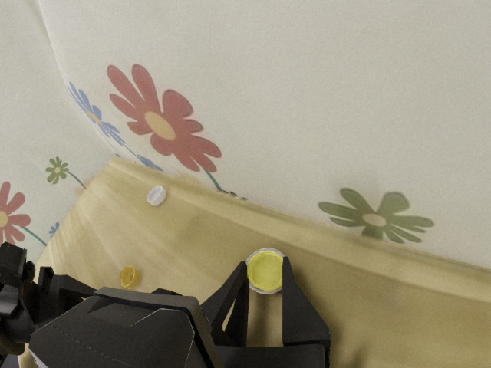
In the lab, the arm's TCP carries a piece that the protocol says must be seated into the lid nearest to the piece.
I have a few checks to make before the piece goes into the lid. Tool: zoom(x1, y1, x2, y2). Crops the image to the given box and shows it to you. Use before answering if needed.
zoom(220, 200, 340, 320)
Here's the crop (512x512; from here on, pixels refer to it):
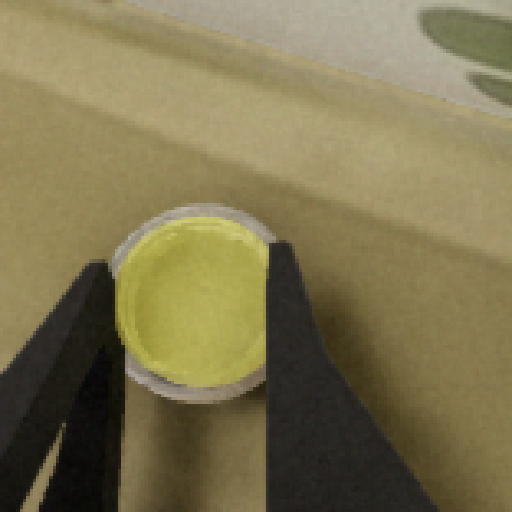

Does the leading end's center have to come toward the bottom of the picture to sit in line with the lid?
no

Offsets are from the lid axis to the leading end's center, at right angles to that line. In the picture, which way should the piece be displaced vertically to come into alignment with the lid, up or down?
Up

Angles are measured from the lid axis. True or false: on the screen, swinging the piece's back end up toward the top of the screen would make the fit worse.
False

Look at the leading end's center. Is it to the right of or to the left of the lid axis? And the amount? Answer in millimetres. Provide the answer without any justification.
right, 5.9 mm
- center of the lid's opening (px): [191, 296]
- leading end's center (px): [208, 309]
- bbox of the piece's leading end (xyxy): [129, 232, 289, 388]
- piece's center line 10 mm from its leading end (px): [196, 298]
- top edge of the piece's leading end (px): [202, 232]
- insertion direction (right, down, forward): [0.36, 0.62, 0.69]
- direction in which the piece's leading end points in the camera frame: [0.29, 0.55, 0.78]
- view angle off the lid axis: 25°
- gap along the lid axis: 10.4 mm
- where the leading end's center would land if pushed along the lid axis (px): [222, 324]
